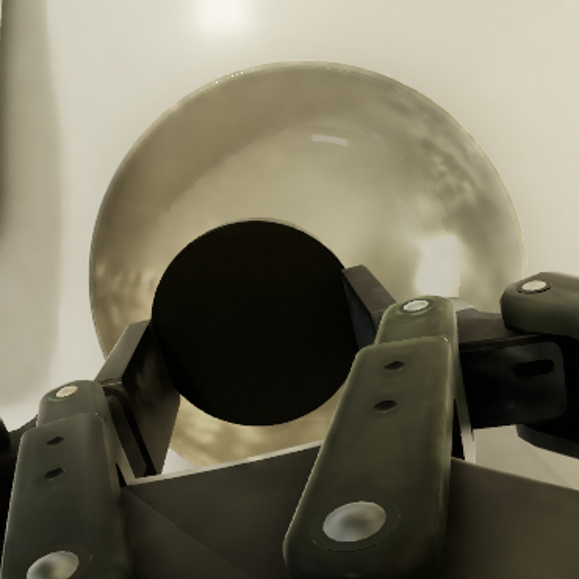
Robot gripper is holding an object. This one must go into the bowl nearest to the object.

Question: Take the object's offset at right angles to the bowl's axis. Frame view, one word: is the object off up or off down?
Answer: down
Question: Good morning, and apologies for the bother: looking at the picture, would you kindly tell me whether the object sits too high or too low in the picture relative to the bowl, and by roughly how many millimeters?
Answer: Too low, by 2 mm
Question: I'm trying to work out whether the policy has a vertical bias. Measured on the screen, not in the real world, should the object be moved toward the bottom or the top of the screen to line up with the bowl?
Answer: Top
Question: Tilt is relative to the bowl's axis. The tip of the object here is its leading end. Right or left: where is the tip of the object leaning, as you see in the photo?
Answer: left
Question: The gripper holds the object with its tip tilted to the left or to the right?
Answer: The tip is tilted to the left.
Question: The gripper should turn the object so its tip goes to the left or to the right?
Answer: So the tip goes to the right.
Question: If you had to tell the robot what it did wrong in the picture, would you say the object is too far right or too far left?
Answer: I'd say it's too far left.
